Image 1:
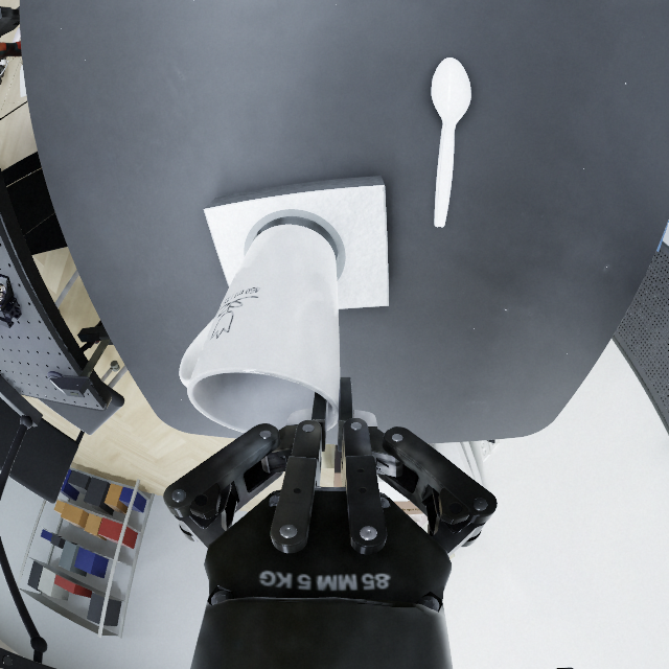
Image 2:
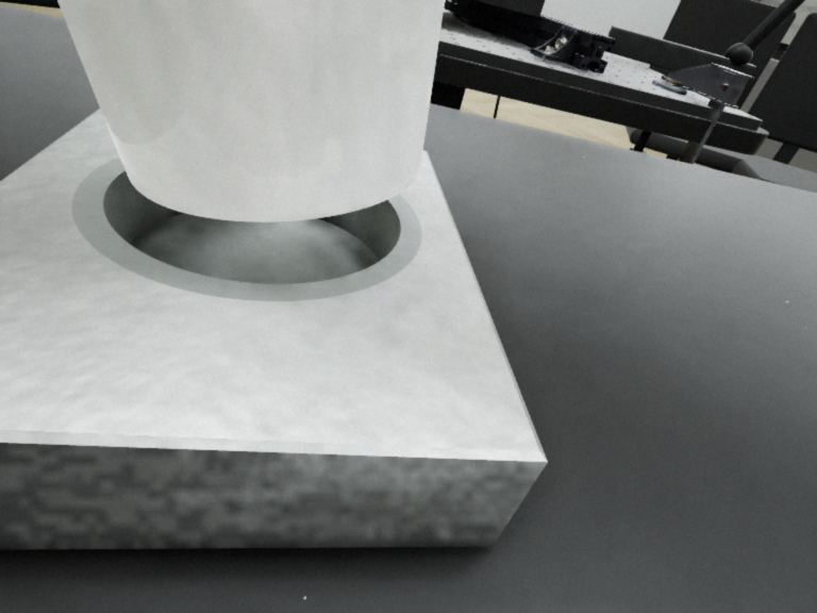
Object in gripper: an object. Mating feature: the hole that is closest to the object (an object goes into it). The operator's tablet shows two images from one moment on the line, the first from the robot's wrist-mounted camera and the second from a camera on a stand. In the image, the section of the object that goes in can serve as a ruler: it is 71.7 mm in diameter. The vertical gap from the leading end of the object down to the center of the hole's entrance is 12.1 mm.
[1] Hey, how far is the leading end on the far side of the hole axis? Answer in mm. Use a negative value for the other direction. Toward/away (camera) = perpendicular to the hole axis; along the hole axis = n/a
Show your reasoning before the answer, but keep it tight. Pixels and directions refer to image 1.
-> Image 1: leading end at (292, 260), hole at (293, 257)
Image 2: leading end at (283, 162), hole at (265, 202)
Let g be the gap along the axis, d the offset away from image 1's camera, and s the offset to the right in image 1
s ≈ -0.7 mm
In image 1 it looks 2.6 mm out along the axis: 0.5 g + 0.87 d = 2.6
In image 2 it looks 10.2 mm out along the axis: 0.89 g + 0.22 d - 0.39 s = 10.2
Solving: g = 12.1 mm, d = -4.0 mm
=> -4.0
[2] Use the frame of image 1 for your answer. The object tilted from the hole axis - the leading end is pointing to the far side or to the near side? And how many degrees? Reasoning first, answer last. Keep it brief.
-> If it were straight, the object would be seen about 30° from end-on
It's seen about 40° from end-on
Its rear end leans 40 - 30 = 10° to the far side, so its leading end points to the near side
=> near side, 10°
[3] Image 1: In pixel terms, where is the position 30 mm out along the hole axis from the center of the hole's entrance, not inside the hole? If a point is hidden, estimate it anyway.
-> (288, 276)
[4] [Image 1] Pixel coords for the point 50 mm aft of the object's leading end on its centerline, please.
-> (282, 306)
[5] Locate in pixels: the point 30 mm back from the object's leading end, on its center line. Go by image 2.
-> (268, 24)
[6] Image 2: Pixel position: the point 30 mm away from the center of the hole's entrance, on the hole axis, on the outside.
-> (270, 83)
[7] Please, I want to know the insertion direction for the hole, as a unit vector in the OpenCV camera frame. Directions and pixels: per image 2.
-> [-0.21, 0.78, 0.58]
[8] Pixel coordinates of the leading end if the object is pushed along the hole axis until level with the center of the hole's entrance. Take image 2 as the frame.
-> (280, 206)
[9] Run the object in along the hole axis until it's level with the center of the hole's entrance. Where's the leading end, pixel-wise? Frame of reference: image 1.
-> (294, 253)
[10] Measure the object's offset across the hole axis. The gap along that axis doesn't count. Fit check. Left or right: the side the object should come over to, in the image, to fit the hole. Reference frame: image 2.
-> Left
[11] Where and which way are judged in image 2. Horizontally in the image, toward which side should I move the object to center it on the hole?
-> The left.
